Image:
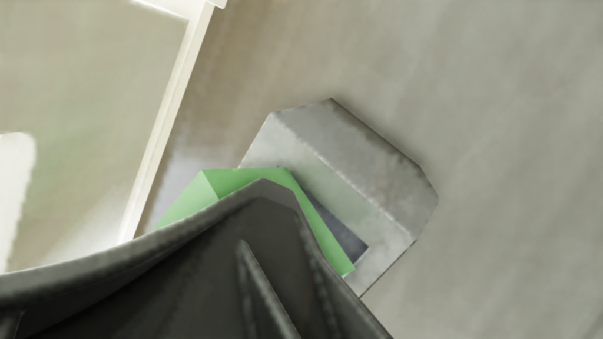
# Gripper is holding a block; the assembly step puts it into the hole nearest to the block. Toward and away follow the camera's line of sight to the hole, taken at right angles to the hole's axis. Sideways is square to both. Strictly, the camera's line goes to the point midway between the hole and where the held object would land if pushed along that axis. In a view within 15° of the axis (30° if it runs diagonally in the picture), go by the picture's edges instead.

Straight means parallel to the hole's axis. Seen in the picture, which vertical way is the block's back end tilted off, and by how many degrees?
Up, 13.2°
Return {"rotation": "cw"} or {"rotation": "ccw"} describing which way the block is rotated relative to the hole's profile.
{"rotation": "cw"}
